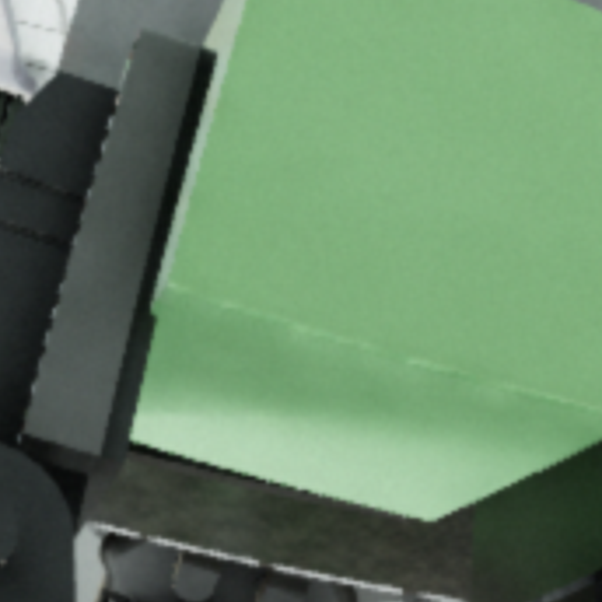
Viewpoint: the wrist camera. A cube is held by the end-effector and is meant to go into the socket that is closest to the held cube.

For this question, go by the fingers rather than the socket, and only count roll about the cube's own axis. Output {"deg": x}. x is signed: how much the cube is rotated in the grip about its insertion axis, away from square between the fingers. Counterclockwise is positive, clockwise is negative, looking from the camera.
{"deg": -2}
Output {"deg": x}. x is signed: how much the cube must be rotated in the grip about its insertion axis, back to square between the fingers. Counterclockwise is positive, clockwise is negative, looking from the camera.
{"deg": 2}
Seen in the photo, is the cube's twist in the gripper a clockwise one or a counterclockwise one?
It's a clockwise twist.
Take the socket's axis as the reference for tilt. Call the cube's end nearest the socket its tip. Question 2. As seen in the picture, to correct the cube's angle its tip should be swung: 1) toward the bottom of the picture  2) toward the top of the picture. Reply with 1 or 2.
2
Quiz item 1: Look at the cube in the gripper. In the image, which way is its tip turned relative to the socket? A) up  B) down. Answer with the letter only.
B
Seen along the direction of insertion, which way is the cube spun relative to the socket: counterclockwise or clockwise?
It's spun clockwise.
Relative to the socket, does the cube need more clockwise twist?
No.
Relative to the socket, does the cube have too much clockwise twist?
Yes.
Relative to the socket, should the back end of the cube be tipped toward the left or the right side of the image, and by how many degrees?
Toward the left side, 15 degrees
